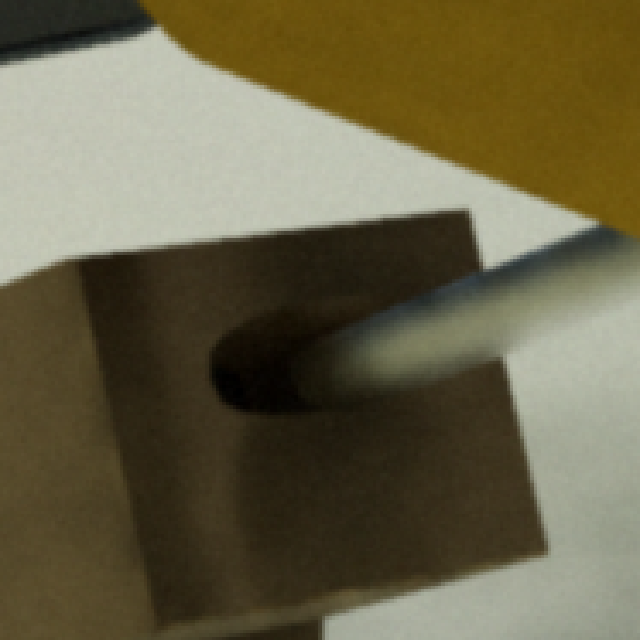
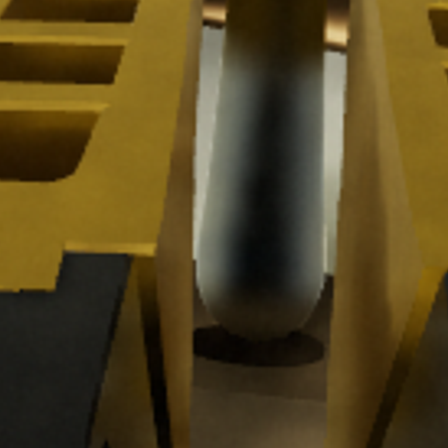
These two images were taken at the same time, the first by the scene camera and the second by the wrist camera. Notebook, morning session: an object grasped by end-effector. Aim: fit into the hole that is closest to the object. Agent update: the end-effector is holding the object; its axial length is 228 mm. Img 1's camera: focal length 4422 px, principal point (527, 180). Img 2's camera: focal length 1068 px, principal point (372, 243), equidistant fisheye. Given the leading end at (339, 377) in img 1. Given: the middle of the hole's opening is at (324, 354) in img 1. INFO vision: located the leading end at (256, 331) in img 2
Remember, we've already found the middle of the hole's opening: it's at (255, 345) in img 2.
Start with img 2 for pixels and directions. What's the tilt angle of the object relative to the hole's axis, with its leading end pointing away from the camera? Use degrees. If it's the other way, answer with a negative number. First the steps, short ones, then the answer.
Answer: If it were straight, the object would be seen about 42° from end-on
It's seen about 40° from end-on
Its tail end leans 42 - 40 = 2° nearer to the camera, so its leading end points further from the camera
Final answer: 2

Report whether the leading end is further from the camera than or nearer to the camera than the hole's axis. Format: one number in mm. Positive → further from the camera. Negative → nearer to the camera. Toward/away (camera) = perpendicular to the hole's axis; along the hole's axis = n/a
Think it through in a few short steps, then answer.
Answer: Img 2: leading end at (256, 331), hole at (255, 345)
Img 1: leading end at (339, 377), hole at (324, 354)
Let g be the gap along the axis, d the offset away from img 2's camera, and s the offset to the right in img 2
s ≈ 0.1 mm
In img 2 it looks 2.0 mm out along the axis: 0.66 g + 0.75 d = 2.0
In img 1 it looks 1.8 mm across the axis (down is positive): 1.0 d - 0.09 s = 1.8
Solving: g = 1.0 mm, d = 1.8 mm
Final answer: 1.8

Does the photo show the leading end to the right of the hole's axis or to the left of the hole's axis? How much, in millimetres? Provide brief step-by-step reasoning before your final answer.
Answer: Leading end at (256, 331), hole at (255, 345)
Gap along the axis ≈ 1.0 mm
Pushed straight in, it lands at (256, 336)
Its miss has a component of 0.5 px to the right
Scale that way ≈ 7.11 px/mm
Offset = 0.5 / 7.11 = 0.1 mm
Final answer: 0.1 mm right
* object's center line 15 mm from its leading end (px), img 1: (472, 322)
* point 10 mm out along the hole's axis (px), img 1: (412, 322)
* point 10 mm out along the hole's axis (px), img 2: (258, 296)
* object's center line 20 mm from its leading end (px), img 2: (263, 230)
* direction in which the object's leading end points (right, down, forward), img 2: [-0.12, 0.71, 0.70]
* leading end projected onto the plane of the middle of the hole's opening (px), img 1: (330, 380)
